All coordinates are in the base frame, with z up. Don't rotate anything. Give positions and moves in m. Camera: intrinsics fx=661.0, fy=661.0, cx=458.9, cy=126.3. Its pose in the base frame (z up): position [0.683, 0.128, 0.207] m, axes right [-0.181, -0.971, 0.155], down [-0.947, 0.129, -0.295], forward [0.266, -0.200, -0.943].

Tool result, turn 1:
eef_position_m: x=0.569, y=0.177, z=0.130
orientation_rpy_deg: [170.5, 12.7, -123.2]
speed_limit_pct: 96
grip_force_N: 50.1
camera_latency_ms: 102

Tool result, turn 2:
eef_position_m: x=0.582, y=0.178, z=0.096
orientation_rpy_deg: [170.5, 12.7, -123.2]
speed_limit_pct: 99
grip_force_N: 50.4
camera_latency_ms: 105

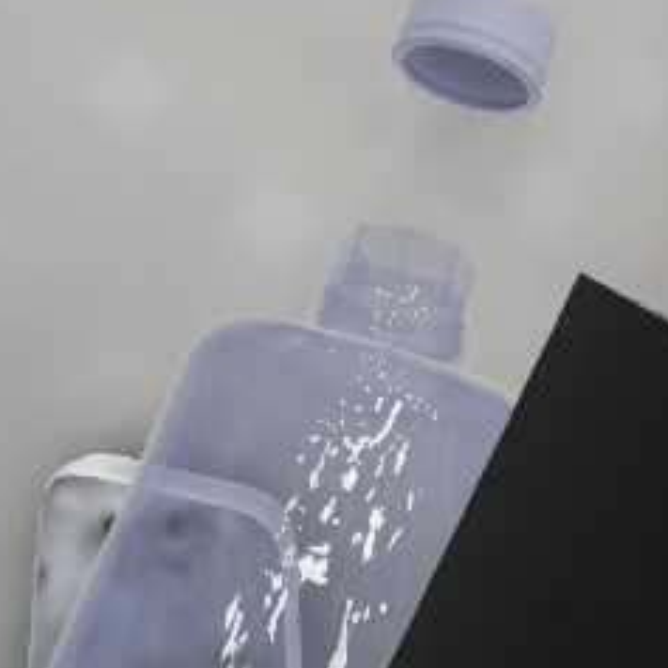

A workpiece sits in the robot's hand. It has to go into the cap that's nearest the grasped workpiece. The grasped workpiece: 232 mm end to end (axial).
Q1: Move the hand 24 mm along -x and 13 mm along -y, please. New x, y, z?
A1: x=0.558, y=0.165, z=0.096

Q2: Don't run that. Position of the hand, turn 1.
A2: x=0.569, y=0.177, z=0.130
